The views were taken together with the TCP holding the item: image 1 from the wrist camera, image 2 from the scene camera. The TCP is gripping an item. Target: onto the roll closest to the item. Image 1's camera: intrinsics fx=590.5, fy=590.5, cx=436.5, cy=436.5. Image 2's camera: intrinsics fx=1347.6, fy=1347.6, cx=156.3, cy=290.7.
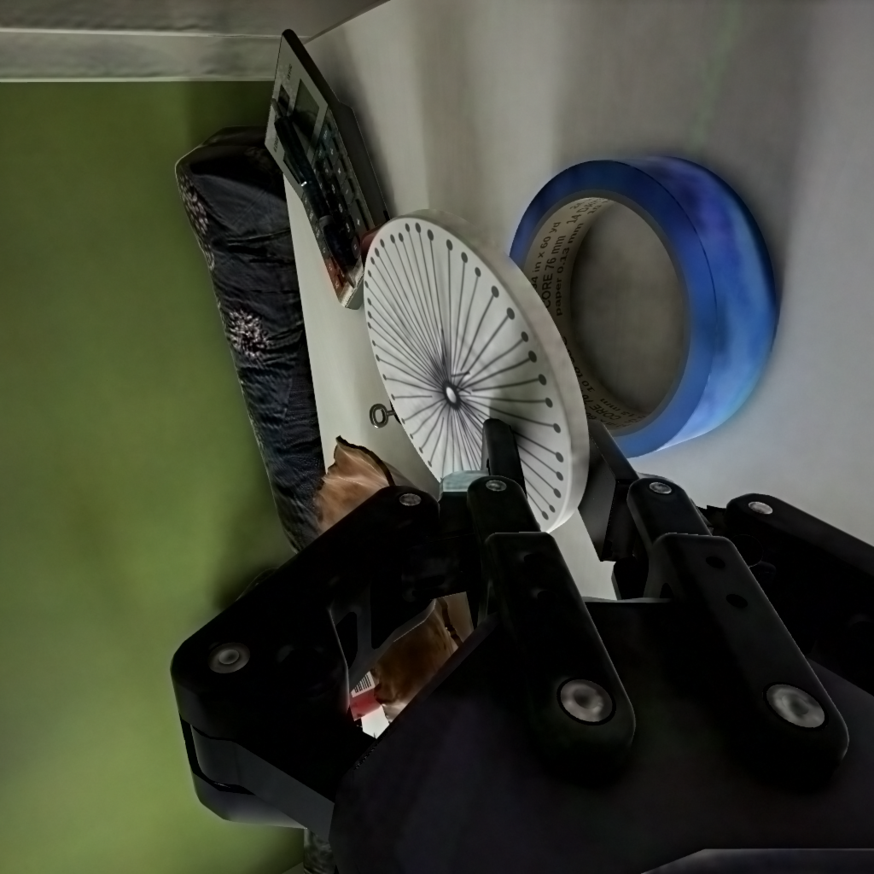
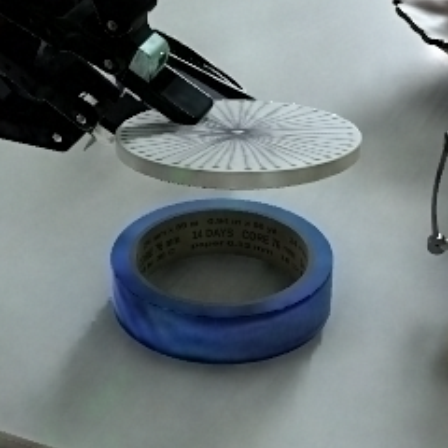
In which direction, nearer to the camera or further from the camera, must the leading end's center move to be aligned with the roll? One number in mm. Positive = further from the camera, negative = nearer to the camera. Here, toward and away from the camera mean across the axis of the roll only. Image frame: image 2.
-10.0
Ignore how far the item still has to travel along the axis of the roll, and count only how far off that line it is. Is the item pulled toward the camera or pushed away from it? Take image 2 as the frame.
pushed
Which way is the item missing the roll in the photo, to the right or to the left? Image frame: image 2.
It's missing it to the right.
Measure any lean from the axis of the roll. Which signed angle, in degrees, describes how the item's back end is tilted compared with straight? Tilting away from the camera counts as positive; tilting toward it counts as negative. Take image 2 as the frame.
+10°
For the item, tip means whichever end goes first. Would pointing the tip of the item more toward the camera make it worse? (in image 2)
Yes
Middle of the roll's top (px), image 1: x=588, y=319
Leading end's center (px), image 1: x=469, y=380
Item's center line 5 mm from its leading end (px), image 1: x=456, y=386
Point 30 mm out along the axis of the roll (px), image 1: x=514, y=336
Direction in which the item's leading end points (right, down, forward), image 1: [0.82, -0.42, 0.39]
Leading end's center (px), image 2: x=237, y=150
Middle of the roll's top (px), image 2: x=221, y=253
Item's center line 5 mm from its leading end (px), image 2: x=237, y=139
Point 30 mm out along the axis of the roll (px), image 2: x=221, y=193
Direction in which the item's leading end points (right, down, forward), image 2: [0.01, 0.92, 0.40]
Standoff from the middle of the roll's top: 45.2 mm
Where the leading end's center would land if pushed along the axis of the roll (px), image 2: x=236, y=241
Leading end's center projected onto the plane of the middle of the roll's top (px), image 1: x=582, y=352
